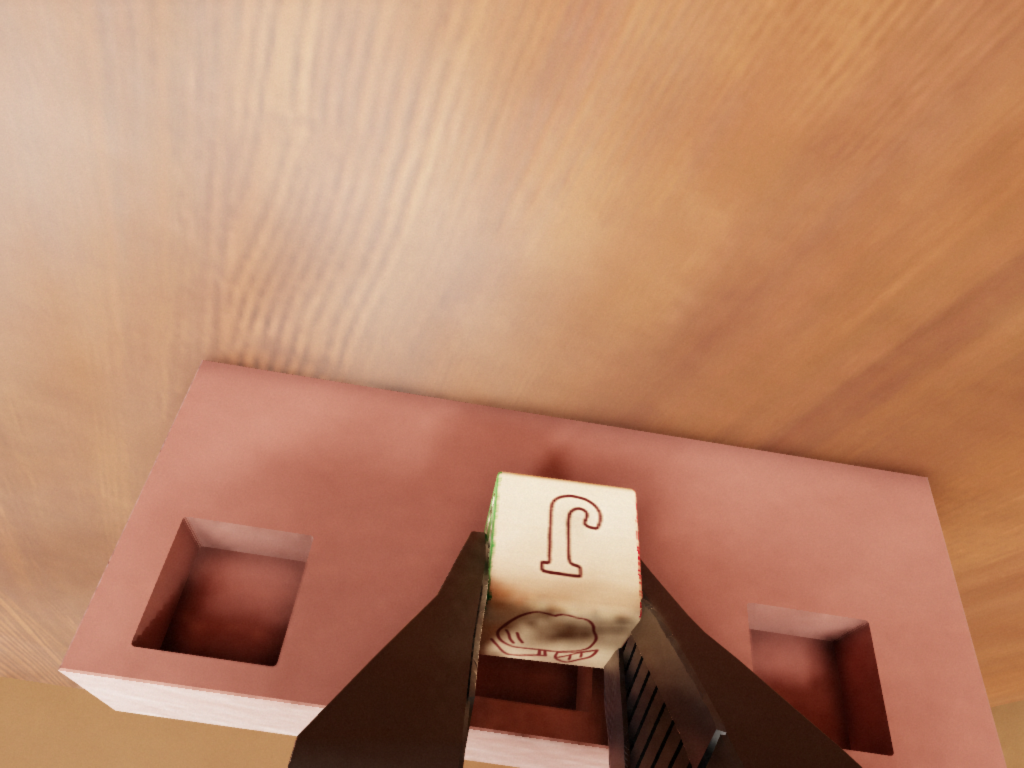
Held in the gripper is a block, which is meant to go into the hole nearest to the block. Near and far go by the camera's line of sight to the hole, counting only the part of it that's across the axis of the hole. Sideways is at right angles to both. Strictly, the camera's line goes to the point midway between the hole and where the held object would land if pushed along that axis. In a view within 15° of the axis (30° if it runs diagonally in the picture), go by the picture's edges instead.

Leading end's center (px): [541, 599]
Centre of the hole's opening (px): [527, 632]
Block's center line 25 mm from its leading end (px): [563, 548]
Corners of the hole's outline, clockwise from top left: [469, 559], [595, 578], [591, 712], [450, 692]
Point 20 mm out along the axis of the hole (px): [541, 602]
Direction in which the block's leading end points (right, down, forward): [-0.14, 0.64, 0.75]
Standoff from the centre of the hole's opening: 4 mm
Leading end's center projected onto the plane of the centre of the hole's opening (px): [539, 605]
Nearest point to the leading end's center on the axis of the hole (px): [529, 627]
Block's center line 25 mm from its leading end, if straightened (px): [561, 557]
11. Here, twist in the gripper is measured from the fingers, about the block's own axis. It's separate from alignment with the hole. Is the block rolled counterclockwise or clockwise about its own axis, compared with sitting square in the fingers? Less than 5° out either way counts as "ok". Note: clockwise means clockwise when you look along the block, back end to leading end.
ok
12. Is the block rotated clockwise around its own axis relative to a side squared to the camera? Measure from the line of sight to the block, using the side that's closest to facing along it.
No
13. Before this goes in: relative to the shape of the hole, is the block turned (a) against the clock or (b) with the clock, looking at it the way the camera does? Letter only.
a
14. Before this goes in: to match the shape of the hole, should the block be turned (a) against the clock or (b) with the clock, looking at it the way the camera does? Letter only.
b
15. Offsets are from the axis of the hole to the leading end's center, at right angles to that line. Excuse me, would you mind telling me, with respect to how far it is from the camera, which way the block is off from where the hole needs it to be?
Too far from the camera
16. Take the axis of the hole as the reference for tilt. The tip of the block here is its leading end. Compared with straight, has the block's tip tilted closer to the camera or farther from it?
Closer to the camera.
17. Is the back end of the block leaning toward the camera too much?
No
